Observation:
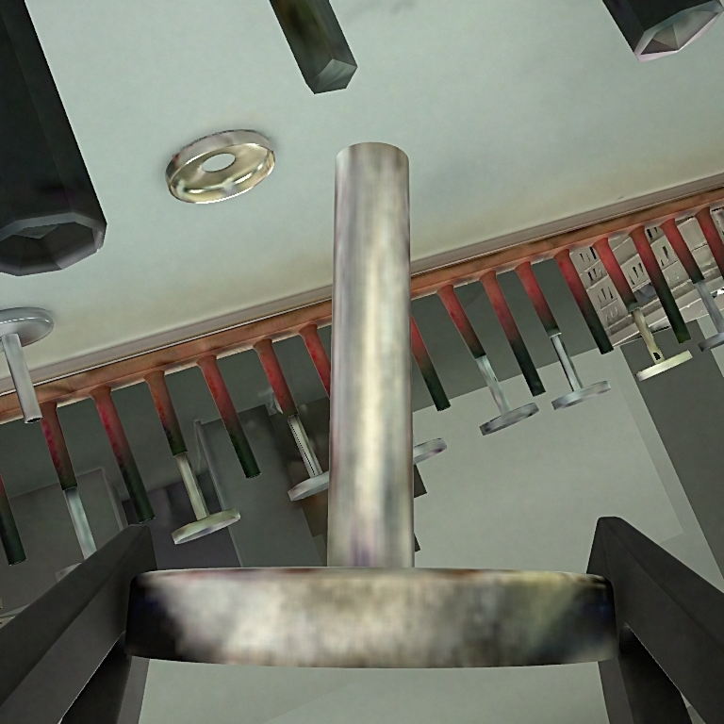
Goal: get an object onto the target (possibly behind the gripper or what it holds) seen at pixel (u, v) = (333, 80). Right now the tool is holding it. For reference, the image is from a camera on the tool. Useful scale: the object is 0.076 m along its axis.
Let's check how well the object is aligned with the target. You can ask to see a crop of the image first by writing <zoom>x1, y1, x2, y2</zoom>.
<zoom>240, 0, 570, 330</zoom>
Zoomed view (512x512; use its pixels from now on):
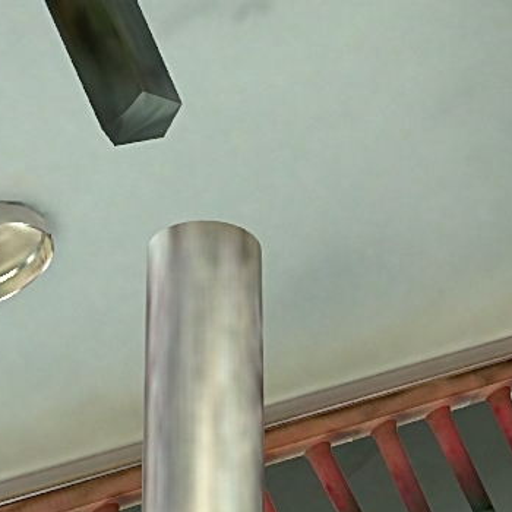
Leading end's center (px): (204, 253)
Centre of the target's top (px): (145, 125)
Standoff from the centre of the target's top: 13 mm
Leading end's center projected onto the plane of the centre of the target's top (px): (162, 151)
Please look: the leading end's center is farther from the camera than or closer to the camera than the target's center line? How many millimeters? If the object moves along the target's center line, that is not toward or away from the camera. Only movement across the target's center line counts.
7 mm farther
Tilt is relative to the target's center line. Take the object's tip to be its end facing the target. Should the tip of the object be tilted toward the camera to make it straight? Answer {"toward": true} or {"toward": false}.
{"toward": true}
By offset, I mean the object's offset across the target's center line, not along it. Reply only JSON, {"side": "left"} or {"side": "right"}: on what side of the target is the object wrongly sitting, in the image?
{"side": "right"}
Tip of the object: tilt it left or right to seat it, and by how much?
Left by 19°
